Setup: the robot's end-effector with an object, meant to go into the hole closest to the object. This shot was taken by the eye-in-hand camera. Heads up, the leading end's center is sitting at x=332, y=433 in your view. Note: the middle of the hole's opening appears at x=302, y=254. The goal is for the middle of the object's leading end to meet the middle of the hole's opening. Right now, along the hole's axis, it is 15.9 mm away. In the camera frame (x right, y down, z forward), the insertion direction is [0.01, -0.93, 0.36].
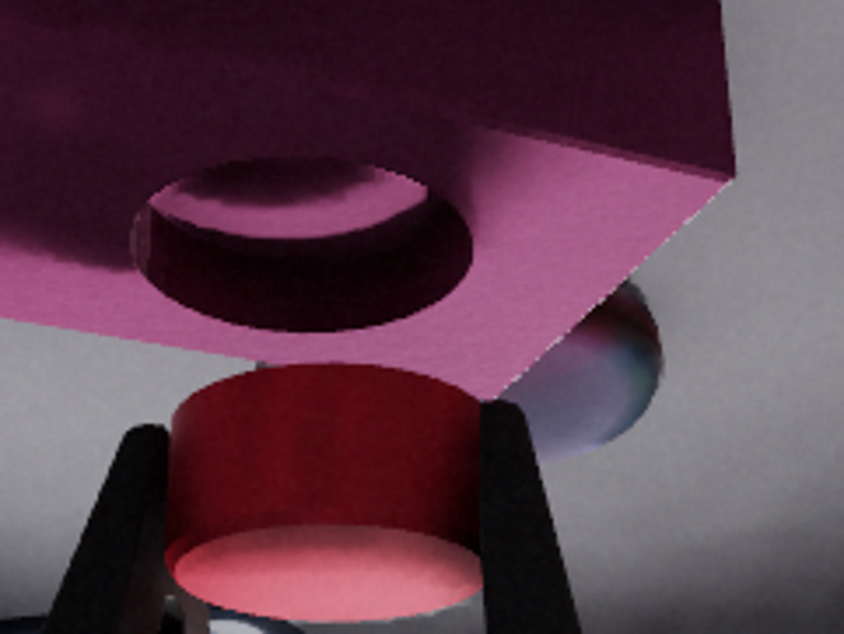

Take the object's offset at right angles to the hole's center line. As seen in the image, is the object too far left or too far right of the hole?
Too far right
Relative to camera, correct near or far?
Near
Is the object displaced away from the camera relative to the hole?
Yes
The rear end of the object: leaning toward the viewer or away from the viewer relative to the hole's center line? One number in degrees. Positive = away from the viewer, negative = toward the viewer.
0
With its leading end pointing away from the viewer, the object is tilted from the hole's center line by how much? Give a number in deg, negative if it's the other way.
0
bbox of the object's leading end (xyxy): [170, 362, 494, 491]
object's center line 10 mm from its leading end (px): x=331, y=535
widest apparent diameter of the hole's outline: 344 px
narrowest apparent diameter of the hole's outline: 176 px
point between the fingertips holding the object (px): x=330, y=436
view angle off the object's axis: 67 deg
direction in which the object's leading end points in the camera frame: [0.00, -0.93, 0.36]
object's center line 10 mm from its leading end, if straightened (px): x=330, y=535
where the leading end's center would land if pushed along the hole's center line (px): x=334, y=282
